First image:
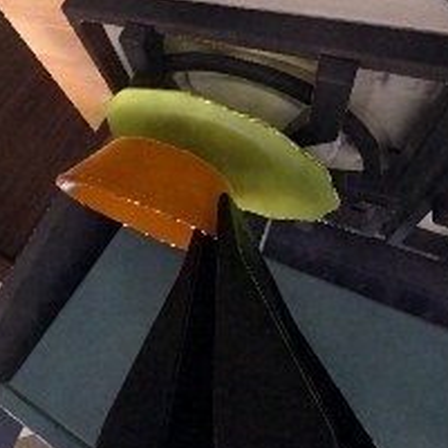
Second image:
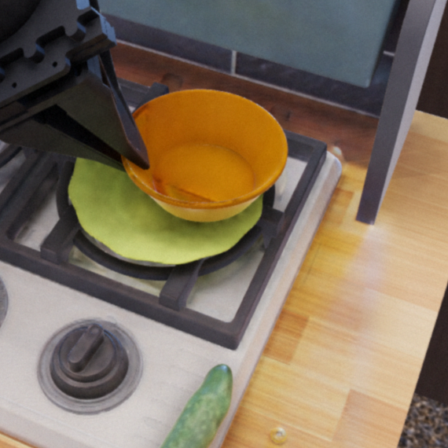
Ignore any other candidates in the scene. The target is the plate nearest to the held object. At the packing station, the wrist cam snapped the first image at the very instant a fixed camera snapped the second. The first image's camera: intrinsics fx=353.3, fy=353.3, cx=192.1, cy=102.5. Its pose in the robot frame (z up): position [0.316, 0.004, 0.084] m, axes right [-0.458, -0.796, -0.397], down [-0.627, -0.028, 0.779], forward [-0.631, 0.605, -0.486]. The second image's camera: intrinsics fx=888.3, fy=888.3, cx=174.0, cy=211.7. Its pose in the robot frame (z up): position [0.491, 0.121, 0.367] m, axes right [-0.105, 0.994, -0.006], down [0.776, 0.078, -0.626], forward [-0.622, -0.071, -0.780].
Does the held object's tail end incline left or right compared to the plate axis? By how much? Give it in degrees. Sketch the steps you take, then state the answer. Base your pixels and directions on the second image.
Leading end at x=203, y=183
20 mm back along its center line: x=203, y=153
If it were straight, that would be at x=204, y=156
The difference has a component of 0.6 px left
At about 2.09 px/mm, that's 0.6 / 2.09 = 0.3 mm
Its tail end leans asin(0.3 / 20) = 1° that way, so its leading end points right
Final answer: 1 degree left
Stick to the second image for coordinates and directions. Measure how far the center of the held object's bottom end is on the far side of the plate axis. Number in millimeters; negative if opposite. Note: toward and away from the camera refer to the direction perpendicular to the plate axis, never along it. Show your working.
The second image: leading end at x=203, y=183, plate at x=171, y=181
The first image: leading end at x=172, y=165, plate at x=212, y=165
Let g be the gap along the axis, d the offset away from the second image's camera, and s the offset to the right in the second image
s ≈ 15.9 mm
In the second image it looks -1.2 mm out along the axis: 0.65 g + 0.76 d - 0.02 s = -1.2
In the first image it looks 7.0 mm out along the axis: 0.93 g + 0.27 d + 0.24 s = 7.0
Solving: g = 5.0 mm, d = -5.4 mm
Final answer: -5.4
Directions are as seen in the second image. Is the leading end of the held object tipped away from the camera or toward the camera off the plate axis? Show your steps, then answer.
If it were straight, the held object would be seen about 41° from end-on
It's seen about 45° from end-on
Its tail end leans 45 - 41 = 4° away from the camera, so its leading end points toward the camera
Final answer: Toward
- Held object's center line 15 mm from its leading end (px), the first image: x=159, y=198
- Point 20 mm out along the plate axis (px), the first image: x=193, y=209
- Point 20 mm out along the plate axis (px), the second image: x=171, y=154
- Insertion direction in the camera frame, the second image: [0.01, 0.63, 0.78]
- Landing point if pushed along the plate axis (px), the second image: x=203, y=190
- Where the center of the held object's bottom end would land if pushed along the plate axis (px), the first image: x=177, y=155
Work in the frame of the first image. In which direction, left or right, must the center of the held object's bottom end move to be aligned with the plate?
Right
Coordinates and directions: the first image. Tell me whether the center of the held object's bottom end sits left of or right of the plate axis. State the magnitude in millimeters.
15.2 mm left
